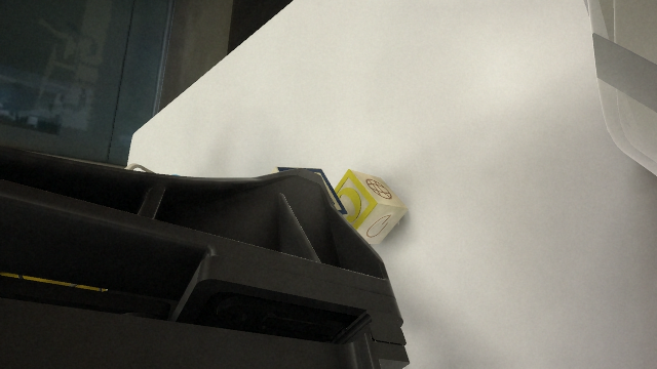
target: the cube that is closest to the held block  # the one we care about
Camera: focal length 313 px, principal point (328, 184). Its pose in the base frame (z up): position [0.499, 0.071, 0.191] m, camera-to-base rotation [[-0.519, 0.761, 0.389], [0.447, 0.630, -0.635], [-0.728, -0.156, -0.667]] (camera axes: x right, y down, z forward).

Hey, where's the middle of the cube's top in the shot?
(347, 205)

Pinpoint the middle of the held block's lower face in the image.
(318, 207)

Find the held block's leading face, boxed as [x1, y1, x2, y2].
[292, 167, 350, 246]

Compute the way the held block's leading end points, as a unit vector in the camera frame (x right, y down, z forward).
[0.68, -0.01, 0.73]

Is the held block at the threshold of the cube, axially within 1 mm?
no

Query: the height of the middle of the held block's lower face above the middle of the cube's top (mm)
18.9

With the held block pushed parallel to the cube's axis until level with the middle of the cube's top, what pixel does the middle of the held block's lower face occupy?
(344, 211)

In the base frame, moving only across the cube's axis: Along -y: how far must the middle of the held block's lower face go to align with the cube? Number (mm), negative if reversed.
1.2

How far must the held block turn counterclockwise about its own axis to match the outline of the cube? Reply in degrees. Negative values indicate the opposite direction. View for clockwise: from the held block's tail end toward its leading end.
12

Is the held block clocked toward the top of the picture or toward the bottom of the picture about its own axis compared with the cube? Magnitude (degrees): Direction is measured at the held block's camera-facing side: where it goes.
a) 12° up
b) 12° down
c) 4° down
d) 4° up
b

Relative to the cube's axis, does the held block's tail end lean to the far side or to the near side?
near side

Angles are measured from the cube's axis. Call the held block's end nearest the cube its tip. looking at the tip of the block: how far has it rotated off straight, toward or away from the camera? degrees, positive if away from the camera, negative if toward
+5°

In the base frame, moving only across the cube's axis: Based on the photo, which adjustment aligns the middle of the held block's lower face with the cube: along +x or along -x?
-x

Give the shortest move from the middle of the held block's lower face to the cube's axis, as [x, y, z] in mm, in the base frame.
[-3.6, -1.2, 0.0]

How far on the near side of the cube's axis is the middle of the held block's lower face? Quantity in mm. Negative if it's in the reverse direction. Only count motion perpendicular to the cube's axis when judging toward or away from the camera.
-1.2

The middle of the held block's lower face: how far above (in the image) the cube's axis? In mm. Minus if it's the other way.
-3.6

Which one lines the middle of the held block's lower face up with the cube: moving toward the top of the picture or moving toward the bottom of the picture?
up

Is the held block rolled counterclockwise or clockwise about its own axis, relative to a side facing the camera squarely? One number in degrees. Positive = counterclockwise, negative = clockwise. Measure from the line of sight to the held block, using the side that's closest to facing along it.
32
